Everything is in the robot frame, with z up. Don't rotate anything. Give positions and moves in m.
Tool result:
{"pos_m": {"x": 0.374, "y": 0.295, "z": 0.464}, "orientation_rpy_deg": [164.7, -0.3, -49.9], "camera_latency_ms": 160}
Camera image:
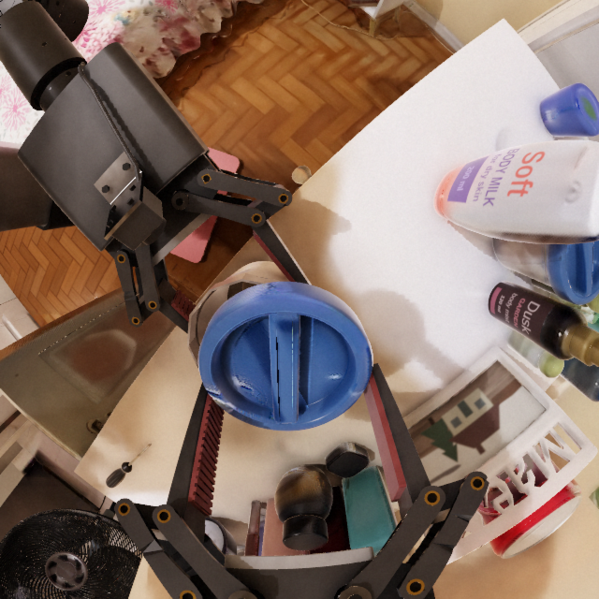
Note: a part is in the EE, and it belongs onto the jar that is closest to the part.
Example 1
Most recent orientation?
[164.7, -0.3, -49.9]
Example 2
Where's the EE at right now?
{"x": 0.374, "y": 0.295, "z": 0.464}
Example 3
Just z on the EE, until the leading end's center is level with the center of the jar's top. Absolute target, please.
{"x": 0.374, "y": 0.295, "z": 0.448}
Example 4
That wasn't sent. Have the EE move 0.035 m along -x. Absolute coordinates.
{"x": 0.339, "y": 0.295, "z": 0.464}
